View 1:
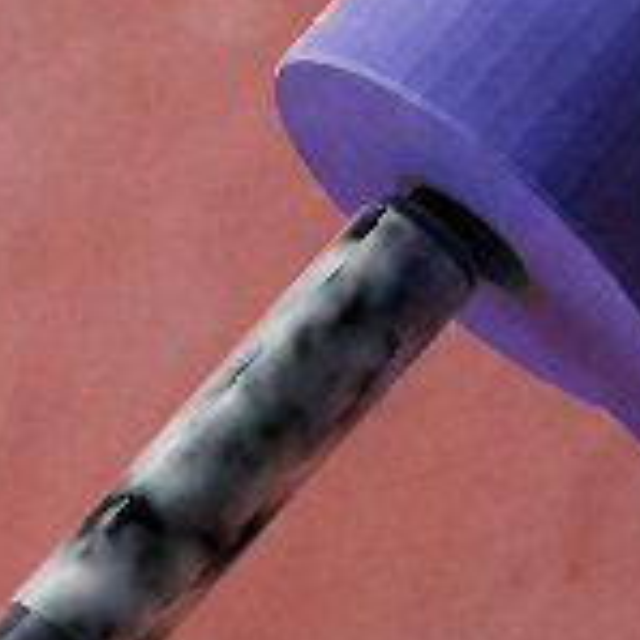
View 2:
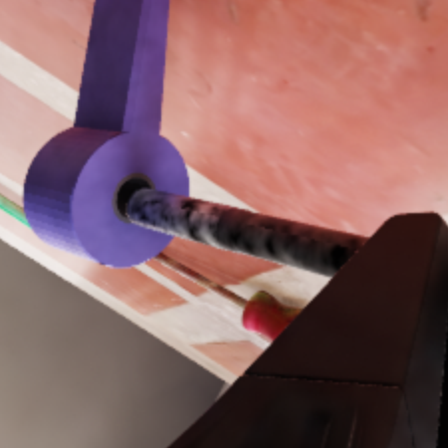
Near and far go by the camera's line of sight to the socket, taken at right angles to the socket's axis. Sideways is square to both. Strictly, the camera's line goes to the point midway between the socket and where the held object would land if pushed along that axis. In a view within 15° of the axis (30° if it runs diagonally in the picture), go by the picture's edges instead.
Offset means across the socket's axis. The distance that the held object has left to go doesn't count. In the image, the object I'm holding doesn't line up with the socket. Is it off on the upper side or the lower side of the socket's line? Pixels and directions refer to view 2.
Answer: lower
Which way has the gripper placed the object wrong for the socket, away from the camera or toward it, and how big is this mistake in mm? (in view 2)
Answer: Away from the camera, 2 mm.
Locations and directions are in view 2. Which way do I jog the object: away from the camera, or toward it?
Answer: toward
